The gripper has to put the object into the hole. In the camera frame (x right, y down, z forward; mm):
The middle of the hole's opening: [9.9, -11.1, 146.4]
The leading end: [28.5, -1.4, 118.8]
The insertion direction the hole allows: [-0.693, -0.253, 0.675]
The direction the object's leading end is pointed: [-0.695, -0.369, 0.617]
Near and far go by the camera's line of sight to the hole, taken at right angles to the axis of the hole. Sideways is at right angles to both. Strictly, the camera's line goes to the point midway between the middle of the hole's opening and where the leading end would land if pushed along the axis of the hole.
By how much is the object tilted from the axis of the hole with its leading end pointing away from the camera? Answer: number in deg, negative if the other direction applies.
-3
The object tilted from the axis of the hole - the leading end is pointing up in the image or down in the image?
up
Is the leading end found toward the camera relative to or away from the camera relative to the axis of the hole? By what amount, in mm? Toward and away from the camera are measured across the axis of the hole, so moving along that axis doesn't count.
toward, 6.6 mm
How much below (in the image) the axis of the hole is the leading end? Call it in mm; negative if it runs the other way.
2.0
